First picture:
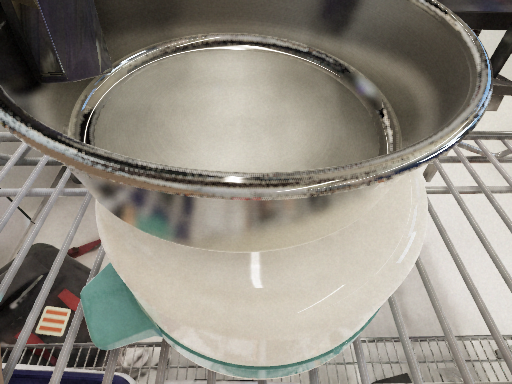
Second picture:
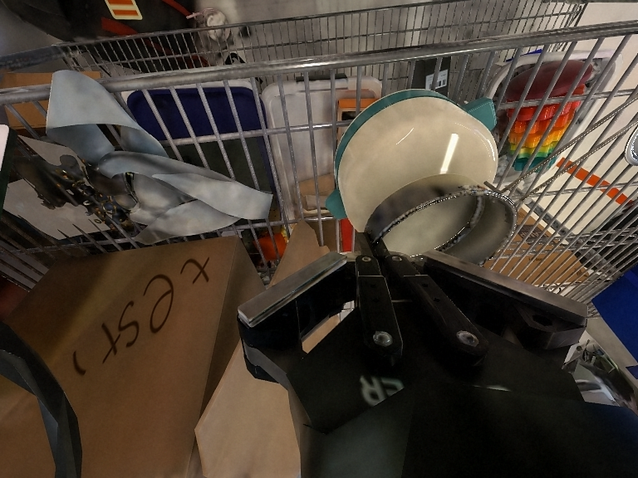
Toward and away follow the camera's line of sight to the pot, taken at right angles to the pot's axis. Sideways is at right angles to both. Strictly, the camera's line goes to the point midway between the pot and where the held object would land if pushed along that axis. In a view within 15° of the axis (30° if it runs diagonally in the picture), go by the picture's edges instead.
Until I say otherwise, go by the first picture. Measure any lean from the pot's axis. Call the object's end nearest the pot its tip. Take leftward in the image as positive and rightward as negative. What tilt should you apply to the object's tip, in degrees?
-3°
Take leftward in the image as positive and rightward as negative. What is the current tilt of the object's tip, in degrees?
3°
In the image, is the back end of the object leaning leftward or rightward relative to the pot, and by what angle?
Rightward, 3°
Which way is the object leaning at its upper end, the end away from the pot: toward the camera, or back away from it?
Toward the camera
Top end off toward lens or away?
toward
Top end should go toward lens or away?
away
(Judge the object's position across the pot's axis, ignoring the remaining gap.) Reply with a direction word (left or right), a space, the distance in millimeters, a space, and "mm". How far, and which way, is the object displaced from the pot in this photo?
left 7 mm
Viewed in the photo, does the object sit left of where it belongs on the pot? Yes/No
Yes
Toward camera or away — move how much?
7 mm away from the camera.
